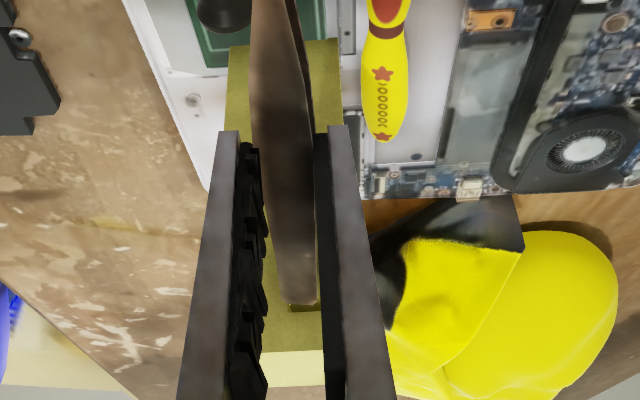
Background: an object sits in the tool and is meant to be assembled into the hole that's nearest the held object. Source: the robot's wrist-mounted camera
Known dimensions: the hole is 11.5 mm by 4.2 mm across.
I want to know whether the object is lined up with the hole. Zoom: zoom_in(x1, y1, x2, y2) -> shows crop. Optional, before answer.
zoom_in(230, 210, 340, 320)
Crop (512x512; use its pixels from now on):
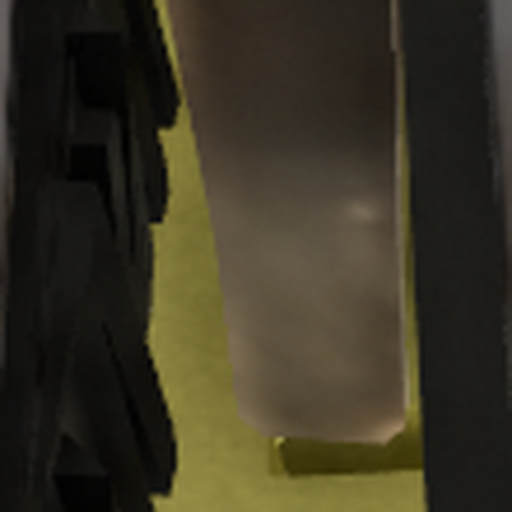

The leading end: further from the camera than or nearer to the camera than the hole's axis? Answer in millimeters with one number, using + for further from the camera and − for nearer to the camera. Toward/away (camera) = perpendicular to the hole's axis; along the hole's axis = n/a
1.0

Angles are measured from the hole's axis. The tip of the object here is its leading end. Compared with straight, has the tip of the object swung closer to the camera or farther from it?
closer

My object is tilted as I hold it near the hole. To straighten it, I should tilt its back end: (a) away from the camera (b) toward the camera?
b

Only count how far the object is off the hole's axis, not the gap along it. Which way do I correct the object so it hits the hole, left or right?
right

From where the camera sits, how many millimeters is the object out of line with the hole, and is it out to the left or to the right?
2.0 mm, to the left

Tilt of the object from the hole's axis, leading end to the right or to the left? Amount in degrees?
3.9° left

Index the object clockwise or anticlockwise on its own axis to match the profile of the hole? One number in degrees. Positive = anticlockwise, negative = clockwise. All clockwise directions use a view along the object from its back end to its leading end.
6.6

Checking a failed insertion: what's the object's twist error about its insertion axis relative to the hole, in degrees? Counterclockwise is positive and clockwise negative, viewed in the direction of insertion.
-6.6°

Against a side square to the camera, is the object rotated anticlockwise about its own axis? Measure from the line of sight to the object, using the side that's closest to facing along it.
no

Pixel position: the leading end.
x=324, y=424

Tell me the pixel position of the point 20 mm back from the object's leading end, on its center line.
x=308, y=247

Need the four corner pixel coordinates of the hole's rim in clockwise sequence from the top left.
x=267, y=411, x=457, y=401, x=459, y=468, x=267, y=478

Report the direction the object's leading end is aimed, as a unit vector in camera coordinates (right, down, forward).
[0.02, 0.62, 0.79]

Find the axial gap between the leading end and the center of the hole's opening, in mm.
1.5

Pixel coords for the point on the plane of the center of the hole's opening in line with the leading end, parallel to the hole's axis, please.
x=326, y=433

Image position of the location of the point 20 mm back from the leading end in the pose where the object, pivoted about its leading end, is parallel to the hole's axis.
x=290, y=287

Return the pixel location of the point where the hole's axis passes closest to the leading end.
x=361, y=431

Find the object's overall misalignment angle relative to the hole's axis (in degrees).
7.3
